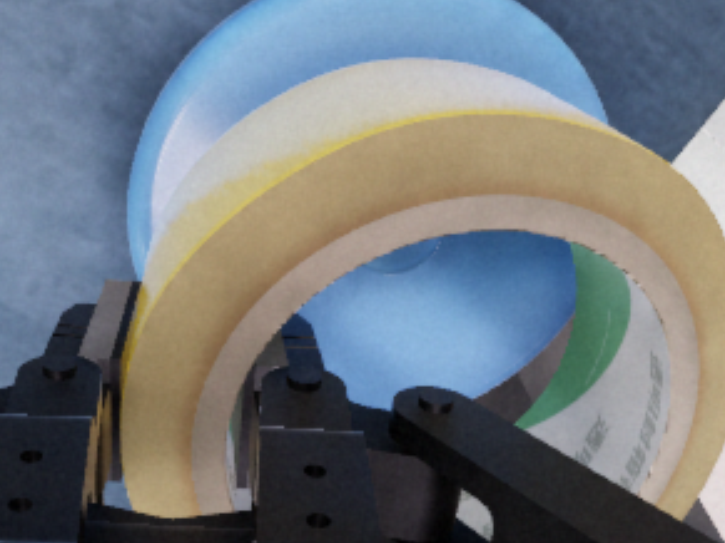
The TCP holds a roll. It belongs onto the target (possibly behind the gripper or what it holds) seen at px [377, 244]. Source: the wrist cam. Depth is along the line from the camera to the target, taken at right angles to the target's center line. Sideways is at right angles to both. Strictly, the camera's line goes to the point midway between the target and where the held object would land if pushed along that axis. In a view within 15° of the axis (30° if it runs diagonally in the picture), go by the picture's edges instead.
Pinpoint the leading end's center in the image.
[403, 315]
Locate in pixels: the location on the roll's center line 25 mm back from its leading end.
[430, 376]
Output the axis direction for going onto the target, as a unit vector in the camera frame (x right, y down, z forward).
[0.01, -0.40, 0.91]
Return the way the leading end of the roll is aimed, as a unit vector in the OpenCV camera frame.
[-0.01, -0.34, 0.94]
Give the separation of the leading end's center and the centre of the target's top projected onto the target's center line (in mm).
6.3 mm
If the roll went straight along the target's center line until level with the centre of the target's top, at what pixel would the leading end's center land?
[398, 300]
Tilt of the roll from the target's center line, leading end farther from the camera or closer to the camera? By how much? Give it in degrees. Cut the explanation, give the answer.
farther, 3.1°
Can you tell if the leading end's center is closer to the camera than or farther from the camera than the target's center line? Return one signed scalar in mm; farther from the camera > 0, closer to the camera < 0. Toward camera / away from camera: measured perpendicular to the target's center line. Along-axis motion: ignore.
14.7
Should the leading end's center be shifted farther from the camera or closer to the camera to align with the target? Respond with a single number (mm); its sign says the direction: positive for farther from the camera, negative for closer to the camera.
-14.7
